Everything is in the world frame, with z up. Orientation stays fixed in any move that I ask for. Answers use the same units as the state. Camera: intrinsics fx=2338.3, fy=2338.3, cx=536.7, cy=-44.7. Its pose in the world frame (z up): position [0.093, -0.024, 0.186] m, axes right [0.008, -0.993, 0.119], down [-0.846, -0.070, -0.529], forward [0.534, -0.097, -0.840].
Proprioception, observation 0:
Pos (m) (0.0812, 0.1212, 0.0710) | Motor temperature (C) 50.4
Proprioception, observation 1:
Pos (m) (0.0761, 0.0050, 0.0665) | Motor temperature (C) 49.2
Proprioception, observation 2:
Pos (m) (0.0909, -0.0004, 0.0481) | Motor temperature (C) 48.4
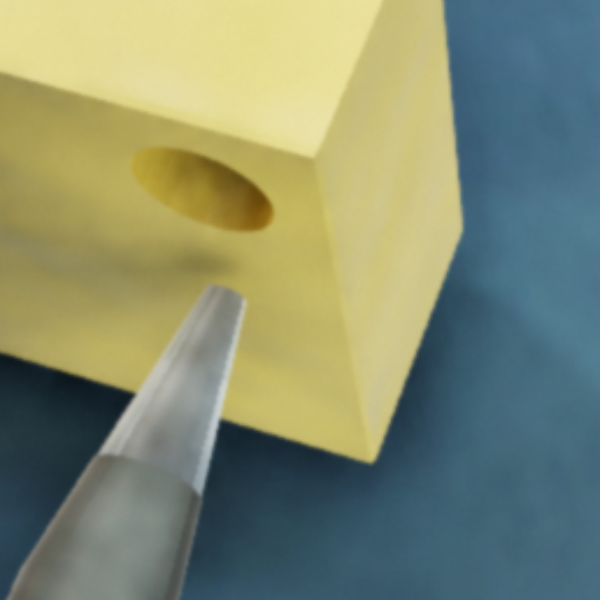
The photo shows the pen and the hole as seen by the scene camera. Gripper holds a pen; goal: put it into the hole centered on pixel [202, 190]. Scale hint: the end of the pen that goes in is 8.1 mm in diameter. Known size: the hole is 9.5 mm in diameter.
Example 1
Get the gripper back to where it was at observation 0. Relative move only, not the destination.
(-0.0097, 0.1216, 0.0229)
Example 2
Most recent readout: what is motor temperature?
48.4 C
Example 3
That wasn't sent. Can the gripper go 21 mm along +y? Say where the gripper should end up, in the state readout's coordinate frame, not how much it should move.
(0.0909, 0.0206, 0.0481)
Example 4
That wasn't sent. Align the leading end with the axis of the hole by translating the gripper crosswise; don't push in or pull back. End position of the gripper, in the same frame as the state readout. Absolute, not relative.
(0.0917, 0.0021, 0.0567)
